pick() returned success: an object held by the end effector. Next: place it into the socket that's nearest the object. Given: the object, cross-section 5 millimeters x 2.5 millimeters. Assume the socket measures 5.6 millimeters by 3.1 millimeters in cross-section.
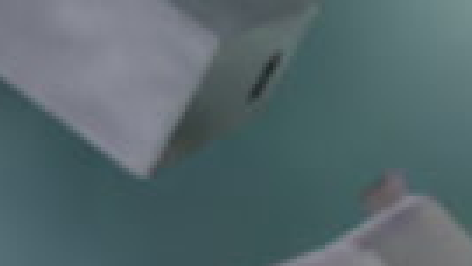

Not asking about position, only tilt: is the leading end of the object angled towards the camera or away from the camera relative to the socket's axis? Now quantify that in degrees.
Away, 8°

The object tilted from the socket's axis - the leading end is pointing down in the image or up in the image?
Up

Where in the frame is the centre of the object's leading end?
(378, 181)

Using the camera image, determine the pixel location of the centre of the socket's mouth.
(265, 76)

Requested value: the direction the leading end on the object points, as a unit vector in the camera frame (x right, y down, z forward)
[-0.53, -0.80, 0.27]

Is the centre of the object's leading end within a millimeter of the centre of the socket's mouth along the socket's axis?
No

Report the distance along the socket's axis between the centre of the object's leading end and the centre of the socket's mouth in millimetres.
13.8 mm

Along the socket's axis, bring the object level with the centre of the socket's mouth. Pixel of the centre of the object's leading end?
(258, 97)
